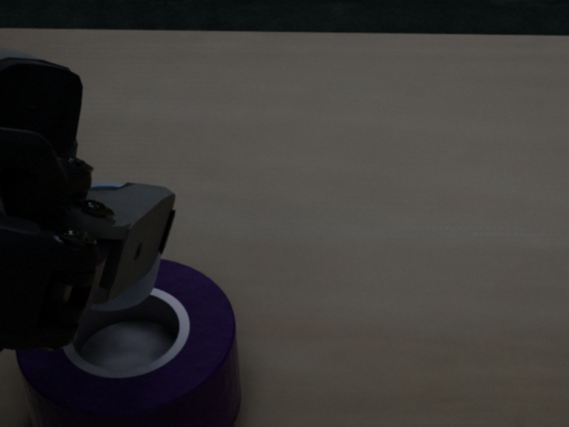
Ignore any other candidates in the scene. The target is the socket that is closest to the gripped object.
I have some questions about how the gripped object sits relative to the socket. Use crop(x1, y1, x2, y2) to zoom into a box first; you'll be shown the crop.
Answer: crop(10, 197, 240, 427)
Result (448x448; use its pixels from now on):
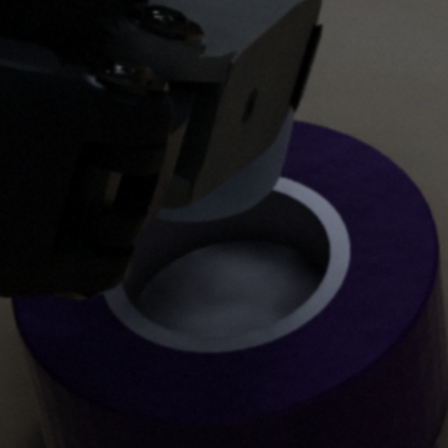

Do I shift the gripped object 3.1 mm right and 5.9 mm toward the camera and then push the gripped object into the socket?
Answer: No. Tilt the gripped object's tail end 9.9° left and 8.9° toward the camera, pivoting on its lower end. Then make that move, and slide it straight in.
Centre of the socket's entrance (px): (225, 258)
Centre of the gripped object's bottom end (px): (187, 172)
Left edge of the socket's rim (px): (120, 277)
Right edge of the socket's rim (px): (329, 240)
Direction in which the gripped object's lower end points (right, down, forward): [-0.10, 0.86, 0.50]
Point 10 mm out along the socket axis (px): (216, 205)
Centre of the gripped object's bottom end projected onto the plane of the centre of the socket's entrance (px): (197, 232)
